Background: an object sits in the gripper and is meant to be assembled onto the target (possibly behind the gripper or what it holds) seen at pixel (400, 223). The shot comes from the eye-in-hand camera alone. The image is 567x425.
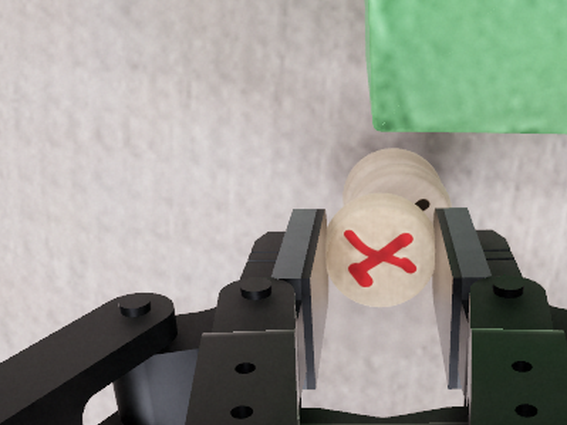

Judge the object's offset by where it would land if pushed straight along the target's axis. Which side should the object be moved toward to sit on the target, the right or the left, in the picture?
right
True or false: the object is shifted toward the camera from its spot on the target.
False
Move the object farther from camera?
No
